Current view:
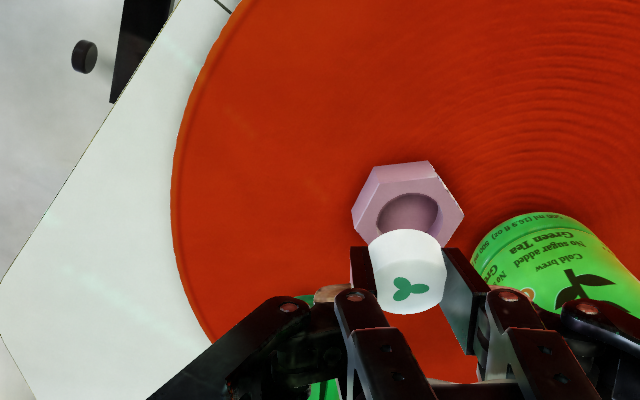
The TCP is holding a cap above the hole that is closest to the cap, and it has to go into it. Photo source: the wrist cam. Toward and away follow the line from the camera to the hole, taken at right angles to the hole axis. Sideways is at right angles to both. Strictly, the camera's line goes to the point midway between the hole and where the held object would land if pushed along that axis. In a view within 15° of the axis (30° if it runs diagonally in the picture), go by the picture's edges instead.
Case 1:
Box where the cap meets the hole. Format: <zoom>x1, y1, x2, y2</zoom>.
<zoom>280, 80, 520, 320</zoom>
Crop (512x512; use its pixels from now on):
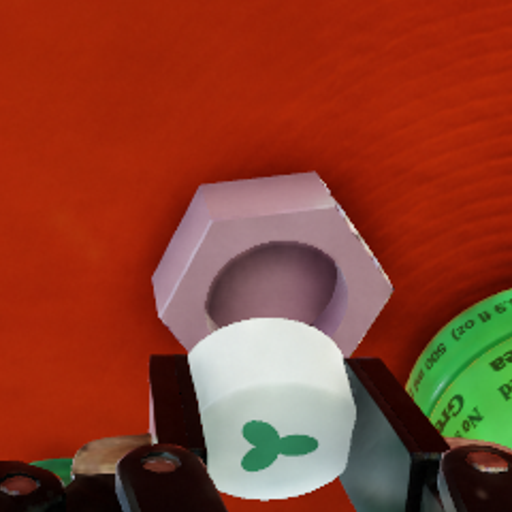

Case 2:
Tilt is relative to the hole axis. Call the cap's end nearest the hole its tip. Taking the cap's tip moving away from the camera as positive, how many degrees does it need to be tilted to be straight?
8°

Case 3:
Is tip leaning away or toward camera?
toward

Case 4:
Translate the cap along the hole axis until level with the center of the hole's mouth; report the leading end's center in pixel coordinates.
(227, 273)

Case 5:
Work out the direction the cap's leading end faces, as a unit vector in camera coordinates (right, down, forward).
[0.01, -0.60, 0.80]

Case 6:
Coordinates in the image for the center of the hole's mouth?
(276, 304)

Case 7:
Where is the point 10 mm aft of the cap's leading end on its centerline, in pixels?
(268, 418)

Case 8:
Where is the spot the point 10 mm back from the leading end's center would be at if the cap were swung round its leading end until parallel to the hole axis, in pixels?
(271, 411)

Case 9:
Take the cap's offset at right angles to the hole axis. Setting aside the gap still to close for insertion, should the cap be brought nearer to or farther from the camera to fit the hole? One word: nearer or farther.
farther

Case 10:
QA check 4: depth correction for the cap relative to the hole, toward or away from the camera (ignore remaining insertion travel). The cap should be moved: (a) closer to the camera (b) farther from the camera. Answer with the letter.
b

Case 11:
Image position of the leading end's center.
(260, 378)

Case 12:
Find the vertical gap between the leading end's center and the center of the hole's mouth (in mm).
39.5

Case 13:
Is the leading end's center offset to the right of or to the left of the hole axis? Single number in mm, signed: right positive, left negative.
-7.9

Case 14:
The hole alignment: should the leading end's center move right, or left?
Right

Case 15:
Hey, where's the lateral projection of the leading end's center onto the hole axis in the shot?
(318, 413)

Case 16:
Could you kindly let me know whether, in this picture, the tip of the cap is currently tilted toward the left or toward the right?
The tip is tilted toward the right.

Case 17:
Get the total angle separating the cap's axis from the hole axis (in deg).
9
